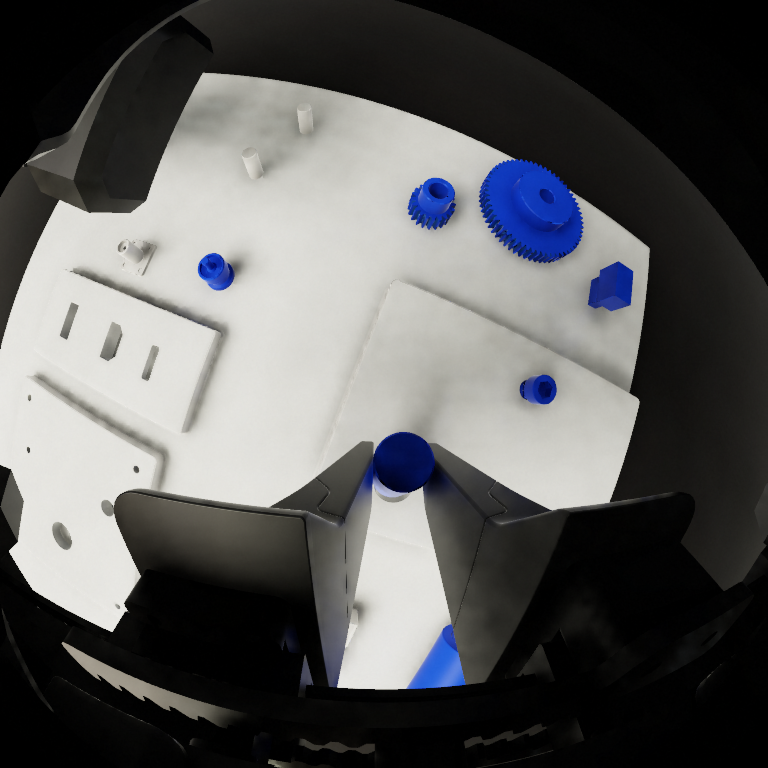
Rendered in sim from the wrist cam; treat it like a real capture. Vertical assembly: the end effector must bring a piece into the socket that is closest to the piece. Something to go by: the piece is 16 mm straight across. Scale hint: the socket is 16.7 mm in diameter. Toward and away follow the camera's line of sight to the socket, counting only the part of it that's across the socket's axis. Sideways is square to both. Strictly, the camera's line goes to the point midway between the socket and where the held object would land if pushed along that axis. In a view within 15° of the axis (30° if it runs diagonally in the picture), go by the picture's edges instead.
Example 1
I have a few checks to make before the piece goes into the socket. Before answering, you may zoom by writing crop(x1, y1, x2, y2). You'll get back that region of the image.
crop(280, 430, 460, 610)
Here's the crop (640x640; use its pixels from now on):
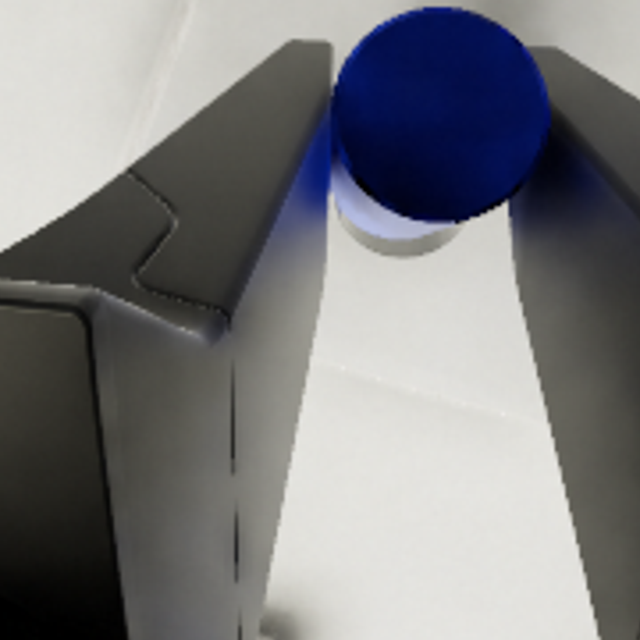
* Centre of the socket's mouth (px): [407, 189]
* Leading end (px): [399, 168]
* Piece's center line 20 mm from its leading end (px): [412, 151]
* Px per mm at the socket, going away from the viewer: 8.1
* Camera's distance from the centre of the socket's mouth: 14.7 cm
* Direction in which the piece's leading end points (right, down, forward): [-0.04, 0.34, 0.94]
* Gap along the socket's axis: 7 mm
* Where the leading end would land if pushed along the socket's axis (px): [391, 154]

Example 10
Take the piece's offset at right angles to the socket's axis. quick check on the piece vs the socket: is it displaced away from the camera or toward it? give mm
toward the camera, 5 mm

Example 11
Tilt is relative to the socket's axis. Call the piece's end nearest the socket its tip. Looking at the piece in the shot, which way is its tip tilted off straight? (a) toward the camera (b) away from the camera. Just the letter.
b

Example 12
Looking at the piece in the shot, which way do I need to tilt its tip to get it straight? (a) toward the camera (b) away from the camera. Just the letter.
a
